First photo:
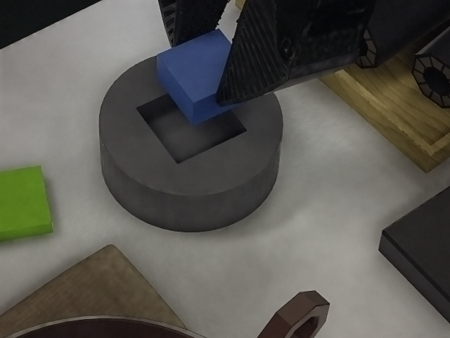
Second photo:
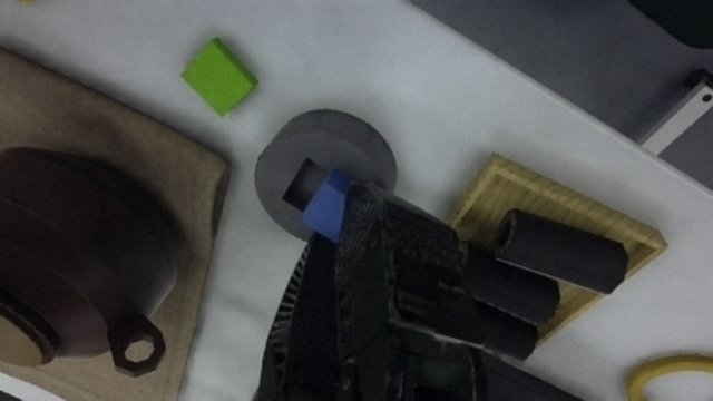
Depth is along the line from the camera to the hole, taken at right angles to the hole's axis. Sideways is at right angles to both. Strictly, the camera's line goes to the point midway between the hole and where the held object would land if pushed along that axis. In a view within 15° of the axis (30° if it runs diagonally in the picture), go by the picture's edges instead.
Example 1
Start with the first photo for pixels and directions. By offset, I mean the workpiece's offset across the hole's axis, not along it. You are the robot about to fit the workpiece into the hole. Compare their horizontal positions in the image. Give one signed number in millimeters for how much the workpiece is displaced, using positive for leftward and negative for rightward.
-4.4 mm
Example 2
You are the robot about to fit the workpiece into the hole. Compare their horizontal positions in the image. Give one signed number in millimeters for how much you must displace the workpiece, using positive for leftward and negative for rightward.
+4.4 mm
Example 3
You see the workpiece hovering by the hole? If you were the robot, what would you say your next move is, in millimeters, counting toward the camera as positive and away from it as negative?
+10.9 mm
